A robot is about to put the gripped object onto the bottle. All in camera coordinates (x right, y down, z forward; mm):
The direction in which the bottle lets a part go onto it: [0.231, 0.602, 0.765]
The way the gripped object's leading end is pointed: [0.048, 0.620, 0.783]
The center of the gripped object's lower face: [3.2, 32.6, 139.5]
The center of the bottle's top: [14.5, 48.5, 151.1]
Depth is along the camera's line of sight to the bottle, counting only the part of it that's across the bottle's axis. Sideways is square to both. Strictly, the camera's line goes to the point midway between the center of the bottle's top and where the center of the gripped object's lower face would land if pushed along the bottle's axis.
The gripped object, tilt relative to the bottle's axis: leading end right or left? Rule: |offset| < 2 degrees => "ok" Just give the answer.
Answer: left

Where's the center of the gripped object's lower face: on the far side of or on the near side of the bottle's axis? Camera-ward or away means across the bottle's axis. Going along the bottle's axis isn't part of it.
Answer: far side

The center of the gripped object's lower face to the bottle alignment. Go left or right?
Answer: right
